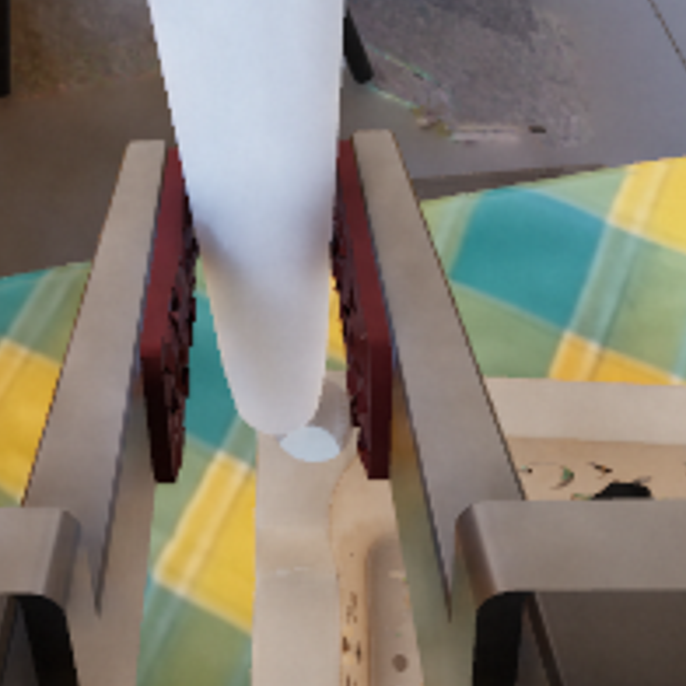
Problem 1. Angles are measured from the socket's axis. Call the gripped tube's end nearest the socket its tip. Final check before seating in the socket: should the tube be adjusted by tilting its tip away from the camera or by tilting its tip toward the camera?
It should be adjusted by tilting its tip 3° away from the camera.
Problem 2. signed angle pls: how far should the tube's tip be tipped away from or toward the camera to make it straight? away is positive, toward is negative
+3°
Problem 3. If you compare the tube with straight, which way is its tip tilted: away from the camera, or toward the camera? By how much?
Toward the camera, 3 degrees
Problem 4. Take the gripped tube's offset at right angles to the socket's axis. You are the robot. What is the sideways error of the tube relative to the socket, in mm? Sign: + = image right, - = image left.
-7 mm
